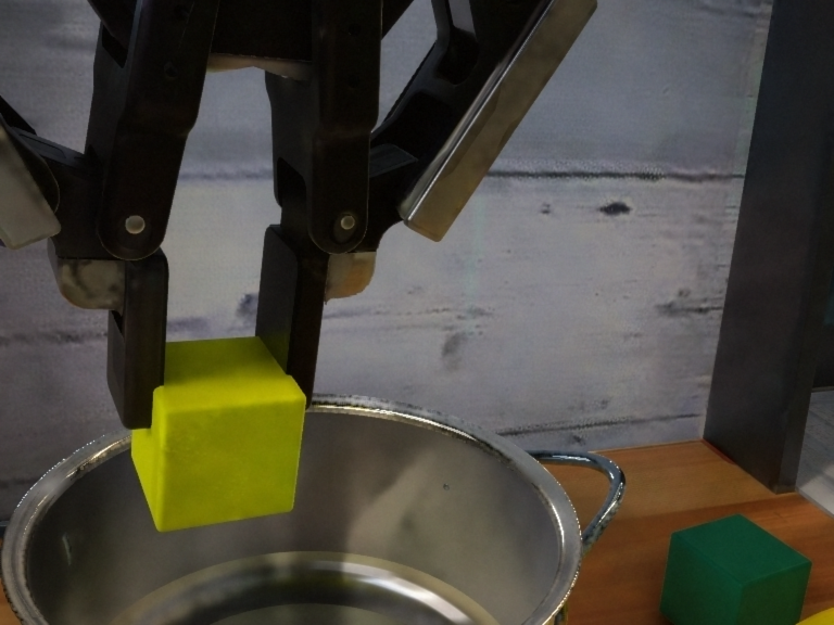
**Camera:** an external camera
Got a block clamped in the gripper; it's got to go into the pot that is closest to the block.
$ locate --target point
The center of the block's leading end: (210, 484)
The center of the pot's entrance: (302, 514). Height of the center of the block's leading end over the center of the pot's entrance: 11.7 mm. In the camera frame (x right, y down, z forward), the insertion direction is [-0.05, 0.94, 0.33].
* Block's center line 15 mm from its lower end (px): (214, 426)
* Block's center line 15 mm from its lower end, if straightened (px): (208, 423)
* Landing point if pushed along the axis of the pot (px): (211, 529)
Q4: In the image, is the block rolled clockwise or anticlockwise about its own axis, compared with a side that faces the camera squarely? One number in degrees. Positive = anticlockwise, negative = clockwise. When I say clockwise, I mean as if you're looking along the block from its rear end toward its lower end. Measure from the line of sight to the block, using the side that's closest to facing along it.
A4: 17
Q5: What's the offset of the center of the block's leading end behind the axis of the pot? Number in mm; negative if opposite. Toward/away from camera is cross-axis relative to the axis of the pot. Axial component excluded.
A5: -4.5
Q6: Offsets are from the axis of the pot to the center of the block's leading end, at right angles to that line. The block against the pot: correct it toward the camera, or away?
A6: away
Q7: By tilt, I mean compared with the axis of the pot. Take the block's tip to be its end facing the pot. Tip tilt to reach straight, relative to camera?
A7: 6° toward the camera.
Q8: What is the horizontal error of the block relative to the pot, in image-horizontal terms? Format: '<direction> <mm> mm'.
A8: left 20.8 mm
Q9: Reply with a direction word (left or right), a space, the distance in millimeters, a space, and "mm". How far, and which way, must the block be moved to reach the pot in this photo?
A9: right 20.8 mm
